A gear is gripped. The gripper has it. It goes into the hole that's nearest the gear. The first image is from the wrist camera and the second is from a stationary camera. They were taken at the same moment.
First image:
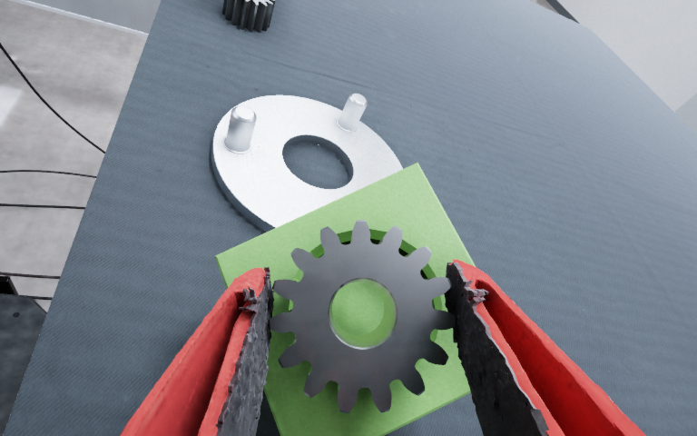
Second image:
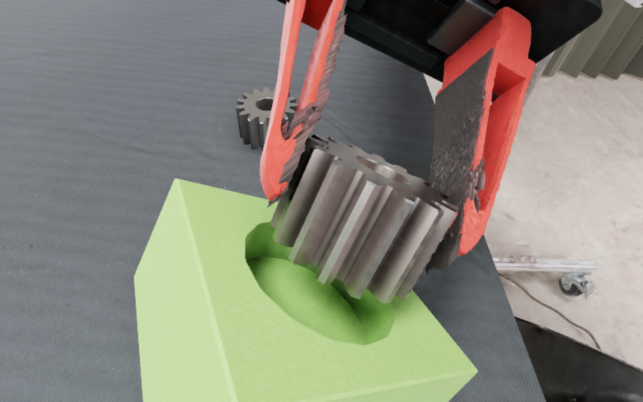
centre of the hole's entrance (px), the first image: (364, 303)
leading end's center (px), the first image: (358, 308)
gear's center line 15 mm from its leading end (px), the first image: (360, 310)
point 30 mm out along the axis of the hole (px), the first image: (360, 297)
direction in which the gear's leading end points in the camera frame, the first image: [-0.02, 0.19, 0.98]
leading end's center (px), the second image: (341, 251)
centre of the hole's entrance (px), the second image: (322, 273)
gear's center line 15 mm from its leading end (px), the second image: (364, 205)
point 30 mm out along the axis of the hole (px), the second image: (380, 186)
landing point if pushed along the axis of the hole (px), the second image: (327, 271)
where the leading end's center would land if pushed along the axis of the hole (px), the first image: (359, 308)
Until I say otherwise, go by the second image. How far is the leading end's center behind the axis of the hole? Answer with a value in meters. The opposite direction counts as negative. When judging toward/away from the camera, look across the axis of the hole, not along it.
+0.0023
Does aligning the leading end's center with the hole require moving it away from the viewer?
no
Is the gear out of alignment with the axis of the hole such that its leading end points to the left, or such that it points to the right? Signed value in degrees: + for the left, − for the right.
-6
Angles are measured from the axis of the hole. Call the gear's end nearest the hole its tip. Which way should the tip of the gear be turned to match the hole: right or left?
Left
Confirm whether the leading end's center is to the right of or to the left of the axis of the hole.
right
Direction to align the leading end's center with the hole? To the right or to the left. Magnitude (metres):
left, 0.0008 m
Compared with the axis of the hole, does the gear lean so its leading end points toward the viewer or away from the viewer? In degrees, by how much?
toward, 2 degrees
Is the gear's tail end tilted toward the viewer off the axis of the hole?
no
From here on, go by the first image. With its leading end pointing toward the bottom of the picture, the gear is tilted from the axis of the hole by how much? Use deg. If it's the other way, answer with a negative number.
-4
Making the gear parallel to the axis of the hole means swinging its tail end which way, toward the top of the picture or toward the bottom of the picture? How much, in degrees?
up, 4 degrees
